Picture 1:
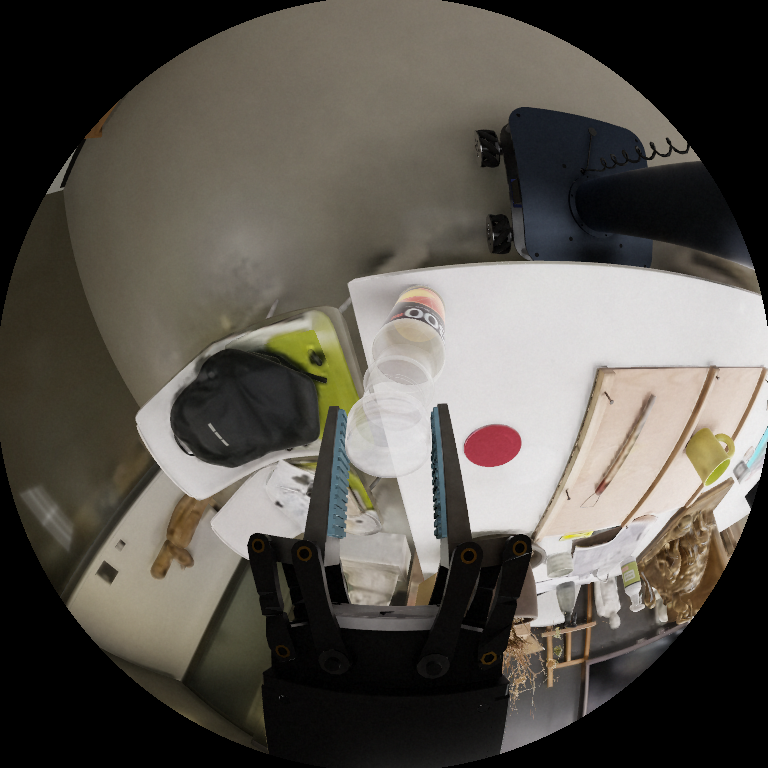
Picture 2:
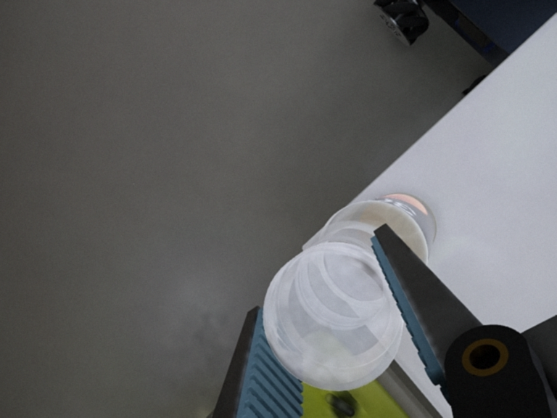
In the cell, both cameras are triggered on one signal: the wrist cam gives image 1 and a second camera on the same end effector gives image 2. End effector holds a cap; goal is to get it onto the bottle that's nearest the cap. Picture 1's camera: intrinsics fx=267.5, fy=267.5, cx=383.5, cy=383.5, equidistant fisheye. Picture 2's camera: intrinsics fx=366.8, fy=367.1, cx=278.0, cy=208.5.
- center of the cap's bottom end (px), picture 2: [337, 305]
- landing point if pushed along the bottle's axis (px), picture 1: [392, 411]
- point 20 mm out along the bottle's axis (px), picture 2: [321, 300]

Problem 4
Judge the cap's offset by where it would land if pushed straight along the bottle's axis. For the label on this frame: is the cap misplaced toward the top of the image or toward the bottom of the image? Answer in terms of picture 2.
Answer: Bottom
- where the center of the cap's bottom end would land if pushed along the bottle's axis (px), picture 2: [345, 296]
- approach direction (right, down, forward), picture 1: [0.21, -0.53, 0.82]
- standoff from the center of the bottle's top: 10.0 mm
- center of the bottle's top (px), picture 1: [393, 404]

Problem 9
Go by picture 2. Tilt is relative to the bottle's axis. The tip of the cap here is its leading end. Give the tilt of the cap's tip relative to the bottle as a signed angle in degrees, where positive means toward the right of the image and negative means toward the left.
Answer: -8°

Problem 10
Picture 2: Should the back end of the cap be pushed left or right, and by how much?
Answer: Left, 8°
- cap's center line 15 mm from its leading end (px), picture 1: [388, 444]
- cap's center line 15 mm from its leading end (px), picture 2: [330, 316]
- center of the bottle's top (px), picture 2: [339, 283]
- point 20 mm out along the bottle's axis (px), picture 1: [385, 429]

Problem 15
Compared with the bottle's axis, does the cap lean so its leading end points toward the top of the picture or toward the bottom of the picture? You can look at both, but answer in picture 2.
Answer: down
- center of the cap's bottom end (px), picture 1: [388, 423]

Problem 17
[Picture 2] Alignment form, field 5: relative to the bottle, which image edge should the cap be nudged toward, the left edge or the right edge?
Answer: Left edge
